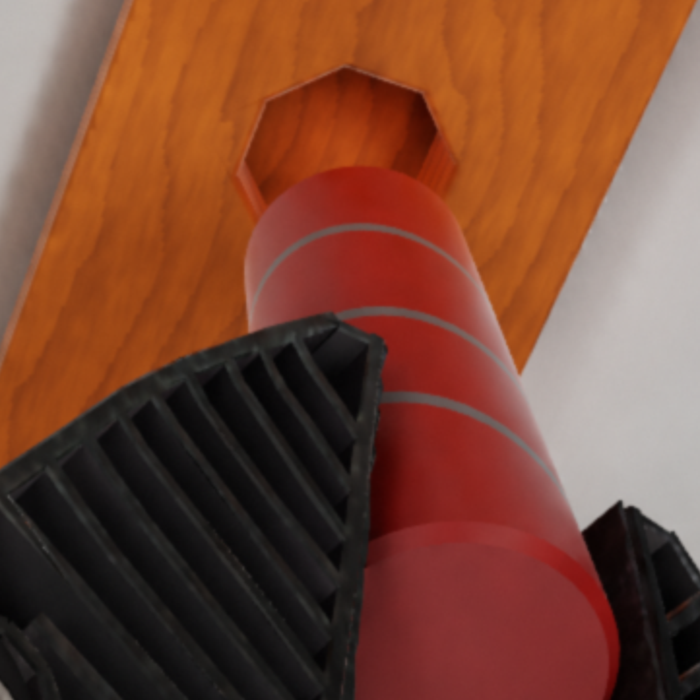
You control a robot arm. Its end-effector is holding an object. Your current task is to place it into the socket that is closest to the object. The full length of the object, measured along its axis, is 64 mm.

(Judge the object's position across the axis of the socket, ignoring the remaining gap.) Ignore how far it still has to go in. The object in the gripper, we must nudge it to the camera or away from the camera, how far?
Away from the camera, 2.0 mm.
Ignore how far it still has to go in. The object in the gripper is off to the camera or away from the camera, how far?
To the camera, 2.0 mm.
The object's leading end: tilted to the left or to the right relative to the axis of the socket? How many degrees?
1 deg right
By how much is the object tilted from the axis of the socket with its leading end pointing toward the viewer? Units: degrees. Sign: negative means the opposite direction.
+1
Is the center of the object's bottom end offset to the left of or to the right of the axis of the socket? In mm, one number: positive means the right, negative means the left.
-2.0
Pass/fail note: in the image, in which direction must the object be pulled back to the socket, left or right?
Right
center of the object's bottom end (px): (354, 265)
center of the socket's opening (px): (347, 173)
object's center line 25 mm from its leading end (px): (382, 384)
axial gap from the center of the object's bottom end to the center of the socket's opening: 30.6 mm
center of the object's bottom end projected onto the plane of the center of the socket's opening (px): (328, 163)
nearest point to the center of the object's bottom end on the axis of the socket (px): (377, 276)
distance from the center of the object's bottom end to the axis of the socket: 2.9 mm
